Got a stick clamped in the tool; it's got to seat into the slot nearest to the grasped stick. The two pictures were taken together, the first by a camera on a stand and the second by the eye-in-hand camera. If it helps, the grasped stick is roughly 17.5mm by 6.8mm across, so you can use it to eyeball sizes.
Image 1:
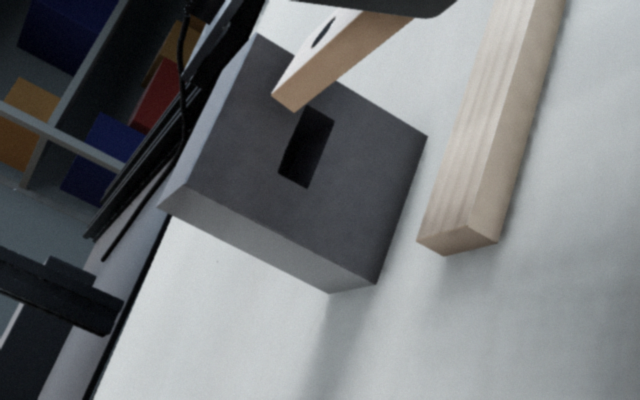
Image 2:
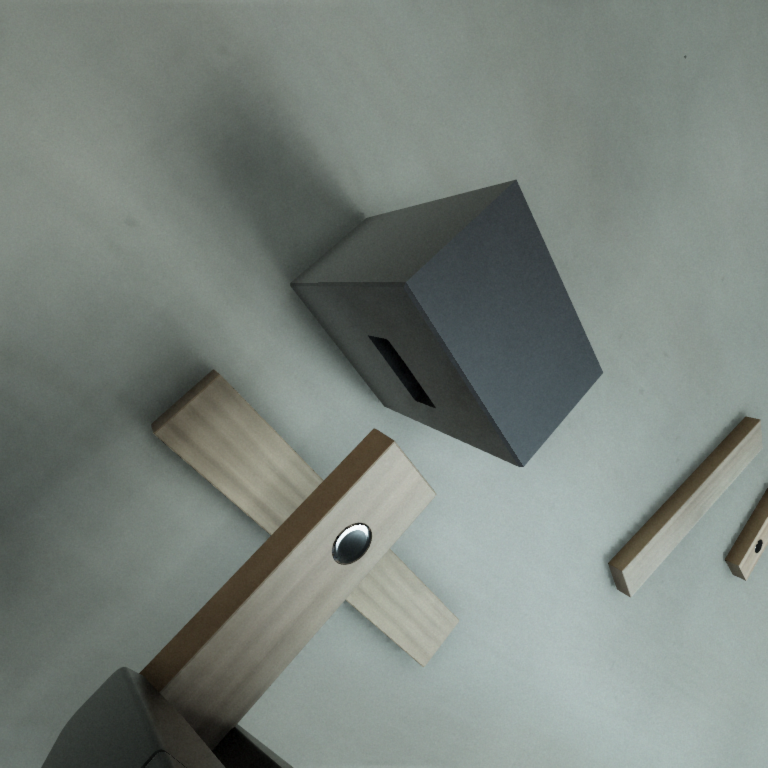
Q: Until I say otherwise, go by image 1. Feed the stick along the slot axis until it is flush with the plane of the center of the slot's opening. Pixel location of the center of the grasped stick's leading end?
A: [277, 95]

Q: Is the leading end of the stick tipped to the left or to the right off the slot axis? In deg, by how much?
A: 1° left

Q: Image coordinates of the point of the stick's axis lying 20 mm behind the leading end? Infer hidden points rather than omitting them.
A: [342, 38]

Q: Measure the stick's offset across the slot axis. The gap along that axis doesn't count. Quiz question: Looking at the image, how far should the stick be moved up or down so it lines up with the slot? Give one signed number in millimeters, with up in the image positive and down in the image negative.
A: -11.4 mm

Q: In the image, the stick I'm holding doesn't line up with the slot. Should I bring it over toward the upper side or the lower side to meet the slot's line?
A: lower

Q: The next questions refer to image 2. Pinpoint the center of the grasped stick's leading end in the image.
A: [407, 461]

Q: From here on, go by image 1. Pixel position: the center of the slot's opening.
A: [306, 146]

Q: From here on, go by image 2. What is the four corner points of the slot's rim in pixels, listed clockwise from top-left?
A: [367, 335], [388, 339], [437, 409], [415, 400]

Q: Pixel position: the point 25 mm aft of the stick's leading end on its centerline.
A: [310, 567]

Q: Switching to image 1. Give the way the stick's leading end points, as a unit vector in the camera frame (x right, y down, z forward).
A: [-0.43, 0.21, 0.88]

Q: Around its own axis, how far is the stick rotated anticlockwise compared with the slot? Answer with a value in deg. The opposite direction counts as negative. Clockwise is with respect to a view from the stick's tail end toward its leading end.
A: -8

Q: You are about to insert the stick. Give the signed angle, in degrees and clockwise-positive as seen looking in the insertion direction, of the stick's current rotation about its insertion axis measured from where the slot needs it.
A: +8°

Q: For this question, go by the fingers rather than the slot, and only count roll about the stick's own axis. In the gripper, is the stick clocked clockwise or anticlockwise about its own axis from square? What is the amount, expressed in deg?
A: 7° clockwise

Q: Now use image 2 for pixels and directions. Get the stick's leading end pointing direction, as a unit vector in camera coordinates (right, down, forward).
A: [0.68, -0.69, 0.24]

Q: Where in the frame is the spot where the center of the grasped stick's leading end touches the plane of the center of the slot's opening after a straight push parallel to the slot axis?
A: [454, 410]

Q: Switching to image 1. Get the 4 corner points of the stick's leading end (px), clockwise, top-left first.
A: [306, 38], [329, 56], [293, 114], [269, 95]

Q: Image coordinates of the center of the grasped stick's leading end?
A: [300, 75]

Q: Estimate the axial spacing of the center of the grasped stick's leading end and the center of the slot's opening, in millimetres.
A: 13.5

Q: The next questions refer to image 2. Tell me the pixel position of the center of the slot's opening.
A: [402, 372]

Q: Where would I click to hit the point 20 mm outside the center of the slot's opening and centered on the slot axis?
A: [333, 441]
